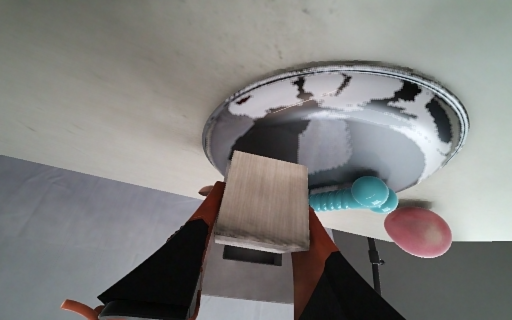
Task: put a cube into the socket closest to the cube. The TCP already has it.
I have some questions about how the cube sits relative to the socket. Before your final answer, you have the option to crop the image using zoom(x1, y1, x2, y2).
zoom(200, 160, 340, 300)
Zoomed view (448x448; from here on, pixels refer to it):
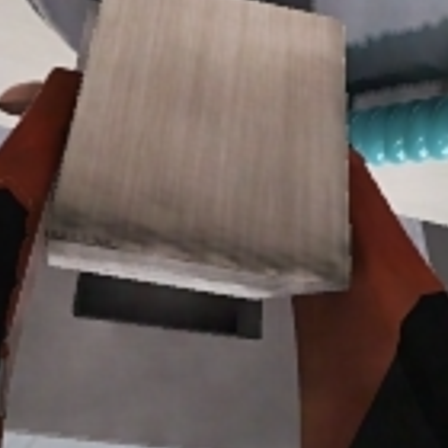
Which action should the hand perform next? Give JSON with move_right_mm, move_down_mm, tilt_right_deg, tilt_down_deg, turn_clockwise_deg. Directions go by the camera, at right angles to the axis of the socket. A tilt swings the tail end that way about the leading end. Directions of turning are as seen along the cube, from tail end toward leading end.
{"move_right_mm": 7.6, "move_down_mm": 9.0, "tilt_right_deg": -1, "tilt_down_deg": 3, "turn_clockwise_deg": -2}
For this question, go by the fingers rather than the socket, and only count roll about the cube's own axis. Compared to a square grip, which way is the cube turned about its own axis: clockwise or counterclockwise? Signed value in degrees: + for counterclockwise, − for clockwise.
-1
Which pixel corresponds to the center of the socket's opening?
(179, 224)
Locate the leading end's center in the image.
(168, 173)
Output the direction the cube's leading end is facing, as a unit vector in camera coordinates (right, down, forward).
[-0.19, 0.49, 0.85]
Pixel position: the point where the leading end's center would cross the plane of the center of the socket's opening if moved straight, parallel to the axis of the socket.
(153, 190)
